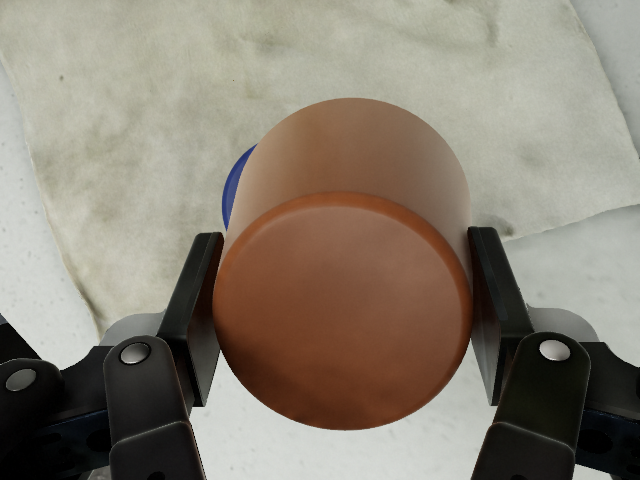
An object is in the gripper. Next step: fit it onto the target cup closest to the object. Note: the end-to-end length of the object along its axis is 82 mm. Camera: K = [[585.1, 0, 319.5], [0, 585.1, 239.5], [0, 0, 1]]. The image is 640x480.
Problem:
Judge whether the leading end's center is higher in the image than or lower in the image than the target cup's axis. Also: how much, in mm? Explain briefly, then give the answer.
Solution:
Leading end at (351, 216), target cup at (291, 205)
Gap along the axis ≈ 18.3 mm
Pushed straight on, it lands at (352, 217)
Its miss has a component of 12.7 px toward the bottom of the picture
Scale that way ≈ 2.72 px/mm
Offset = 12.7 / 2.72 = 4.7 mm
So: lower, 4.7 mm
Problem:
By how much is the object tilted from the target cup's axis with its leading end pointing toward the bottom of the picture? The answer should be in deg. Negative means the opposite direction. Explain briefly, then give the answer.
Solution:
Leading end at (351, 216)
50 mm back along its center line: (345, 268)
If it were straight, that would be at (346, 210)
The difference has a component of 57.2 px toward the bottom of the picture
At about 3.97 px/mm, that's 57.2 / 3.97 = 14.4 mm
Its tail end leans asin(14.4 / 50) = 17° that way, so its leading end points toward the top of the picture
So: -17
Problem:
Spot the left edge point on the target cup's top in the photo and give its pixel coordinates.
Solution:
(221, 205)
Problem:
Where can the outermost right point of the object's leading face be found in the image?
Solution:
(469, 216)
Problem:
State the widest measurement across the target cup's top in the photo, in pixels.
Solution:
142 px
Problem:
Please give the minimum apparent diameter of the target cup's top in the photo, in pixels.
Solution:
139 px
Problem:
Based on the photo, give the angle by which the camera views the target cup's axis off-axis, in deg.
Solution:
8 deg
